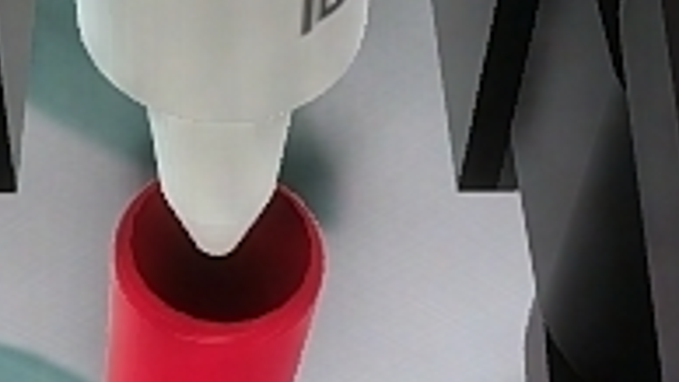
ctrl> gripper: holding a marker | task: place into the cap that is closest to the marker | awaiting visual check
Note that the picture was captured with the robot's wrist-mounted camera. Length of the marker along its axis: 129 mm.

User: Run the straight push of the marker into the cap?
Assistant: No. Swing the marker's tail end 4.4° right and 2.2° farther from the camera, pivoting on its leading end. Then slide it straight in.
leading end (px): [216, 238]
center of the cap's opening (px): [221, 243]
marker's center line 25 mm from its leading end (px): [222, 20]
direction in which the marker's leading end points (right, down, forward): [-0.02, 0.65, 0.76]
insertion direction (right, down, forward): [-0.10, 0.67, 0.74]
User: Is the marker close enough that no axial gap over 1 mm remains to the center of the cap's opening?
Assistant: yes
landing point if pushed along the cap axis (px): [215, 244]
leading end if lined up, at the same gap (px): [222, 237]
